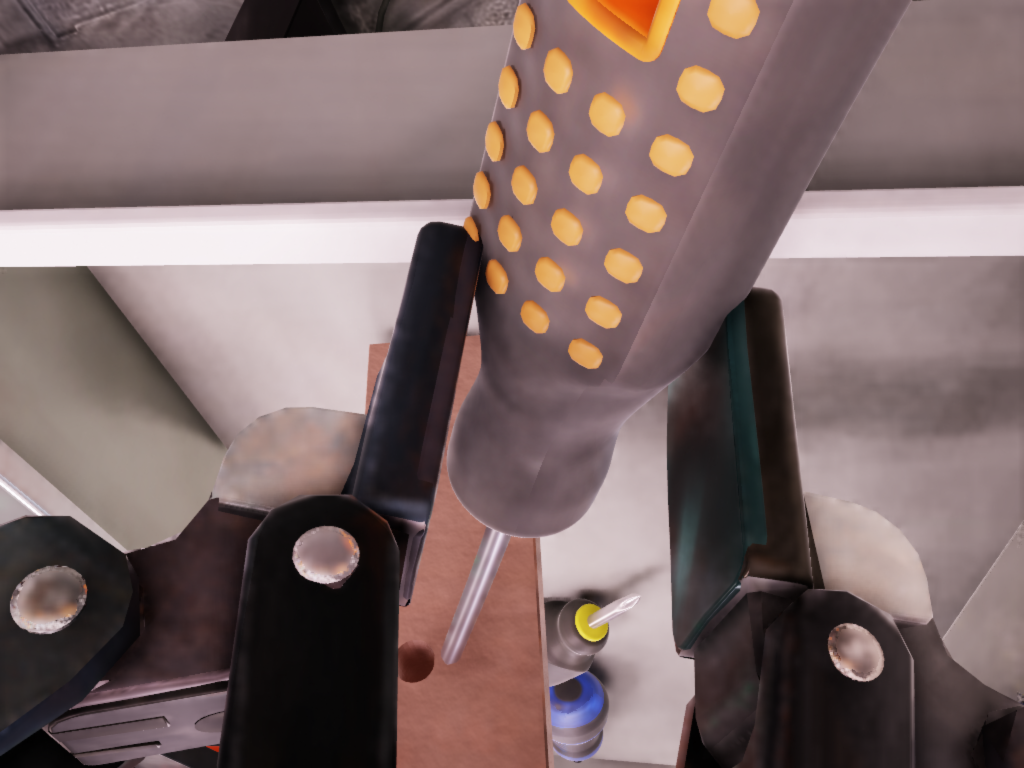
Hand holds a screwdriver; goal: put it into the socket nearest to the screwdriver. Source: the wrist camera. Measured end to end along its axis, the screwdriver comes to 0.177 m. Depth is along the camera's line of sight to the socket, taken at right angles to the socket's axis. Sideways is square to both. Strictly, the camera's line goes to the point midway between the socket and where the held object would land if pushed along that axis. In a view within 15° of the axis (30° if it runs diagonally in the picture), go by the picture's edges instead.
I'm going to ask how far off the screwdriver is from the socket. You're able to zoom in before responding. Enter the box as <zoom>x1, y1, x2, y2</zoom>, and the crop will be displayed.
<zoom>370, 568, 570, 768</zoom>
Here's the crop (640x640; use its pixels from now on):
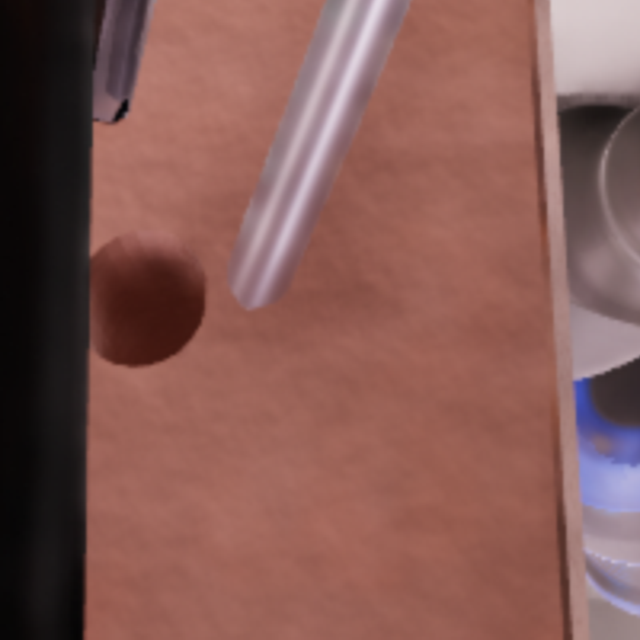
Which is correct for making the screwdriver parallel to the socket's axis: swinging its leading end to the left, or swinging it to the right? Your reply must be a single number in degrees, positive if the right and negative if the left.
+17
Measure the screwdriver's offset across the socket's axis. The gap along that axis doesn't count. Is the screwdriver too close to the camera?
Yes.
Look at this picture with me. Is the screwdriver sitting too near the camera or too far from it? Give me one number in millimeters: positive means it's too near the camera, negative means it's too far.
+7.4 mm
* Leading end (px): [249, 298]
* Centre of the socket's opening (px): [141, 297]
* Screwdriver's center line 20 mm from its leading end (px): [297, 172]
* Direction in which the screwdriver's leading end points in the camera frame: [-0.20, 0.62, 0.76]
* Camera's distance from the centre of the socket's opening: 21.4 cm
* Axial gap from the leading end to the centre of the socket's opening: 9.7 mm
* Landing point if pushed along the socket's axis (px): [269, 343]
